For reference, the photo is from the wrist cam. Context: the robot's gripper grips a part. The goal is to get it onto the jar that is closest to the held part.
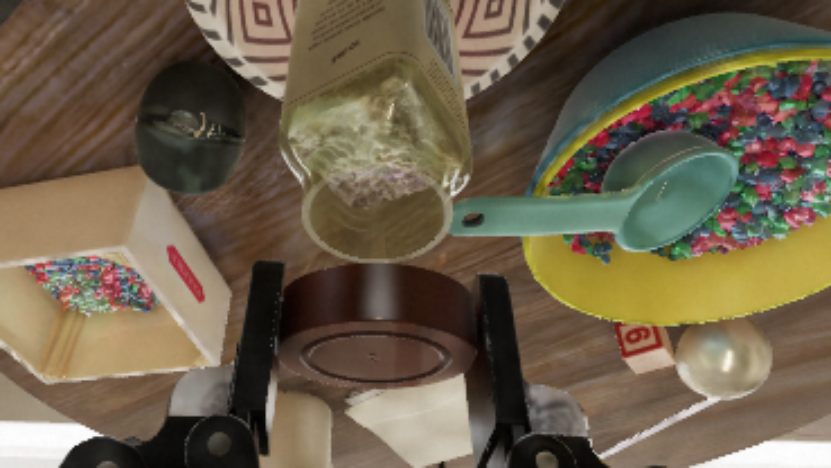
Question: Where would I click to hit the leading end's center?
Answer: [375, 307]

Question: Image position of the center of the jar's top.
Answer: [376, 217]

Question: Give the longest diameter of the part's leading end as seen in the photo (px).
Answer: 196

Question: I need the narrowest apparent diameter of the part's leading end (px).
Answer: 80

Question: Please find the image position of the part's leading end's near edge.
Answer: [375, 261]

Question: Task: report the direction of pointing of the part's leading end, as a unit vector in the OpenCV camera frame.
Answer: [0.03, -0.87, 0.48]

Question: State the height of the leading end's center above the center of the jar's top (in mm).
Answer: 28

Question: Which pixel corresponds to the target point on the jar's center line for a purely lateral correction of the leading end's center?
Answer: [376, 307]

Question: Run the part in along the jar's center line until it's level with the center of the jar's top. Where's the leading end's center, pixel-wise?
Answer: [376, 217]

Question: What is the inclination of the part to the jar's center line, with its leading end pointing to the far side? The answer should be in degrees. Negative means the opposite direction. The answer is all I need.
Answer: -11

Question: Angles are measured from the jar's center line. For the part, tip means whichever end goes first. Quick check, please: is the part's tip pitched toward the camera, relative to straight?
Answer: Yes

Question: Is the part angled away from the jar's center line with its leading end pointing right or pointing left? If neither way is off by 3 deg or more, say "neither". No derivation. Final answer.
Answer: neither
